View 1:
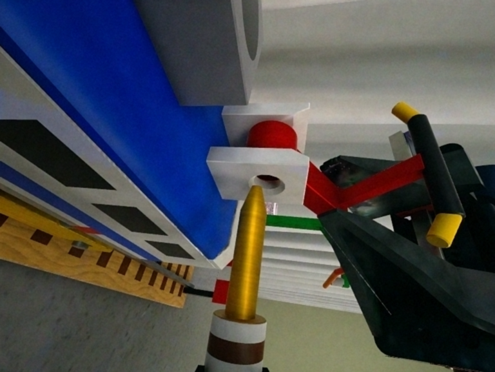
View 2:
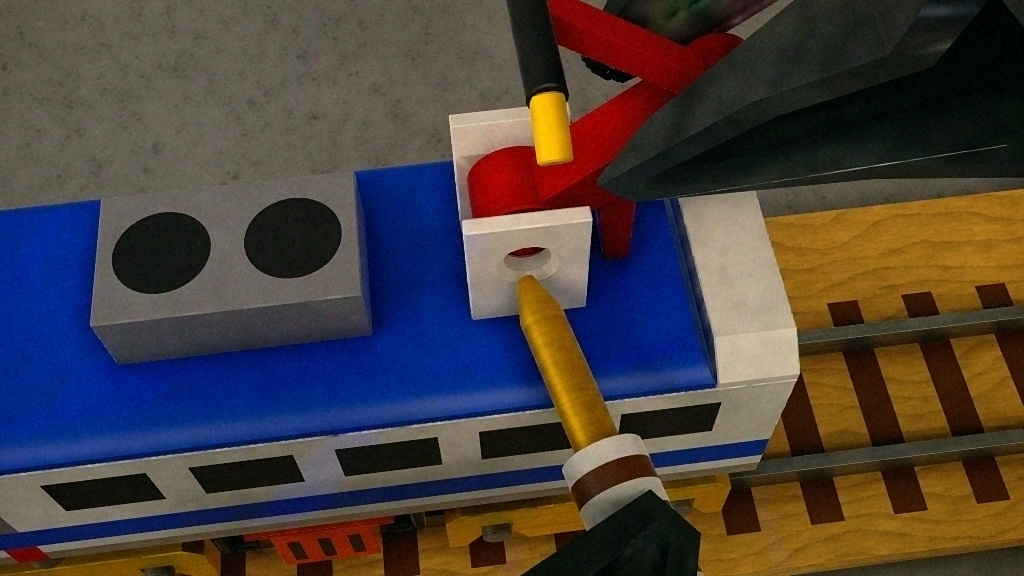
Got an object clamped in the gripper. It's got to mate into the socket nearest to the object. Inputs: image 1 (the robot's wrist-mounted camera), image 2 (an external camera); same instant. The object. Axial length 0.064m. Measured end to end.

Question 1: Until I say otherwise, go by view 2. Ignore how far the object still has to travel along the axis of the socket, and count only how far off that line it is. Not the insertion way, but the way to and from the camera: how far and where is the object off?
2.9 mm too far from the camera

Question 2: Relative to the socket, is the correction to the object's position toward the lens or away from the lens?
Toward the lens

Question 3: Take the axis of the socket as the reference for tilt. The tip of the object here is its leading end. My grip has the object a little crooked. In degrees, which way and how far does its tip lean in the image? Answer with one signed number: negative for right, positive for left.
13°

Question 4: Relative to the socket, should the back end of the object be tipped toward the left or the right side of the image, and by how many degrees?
Toward the left side, 13 degrees

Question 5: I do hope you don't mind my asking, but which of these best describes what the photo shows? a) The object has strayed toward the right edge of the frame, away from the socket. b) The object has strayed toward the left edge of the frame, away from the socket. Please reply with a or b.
b

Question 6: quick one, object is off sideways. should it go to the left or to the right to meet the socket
to the right
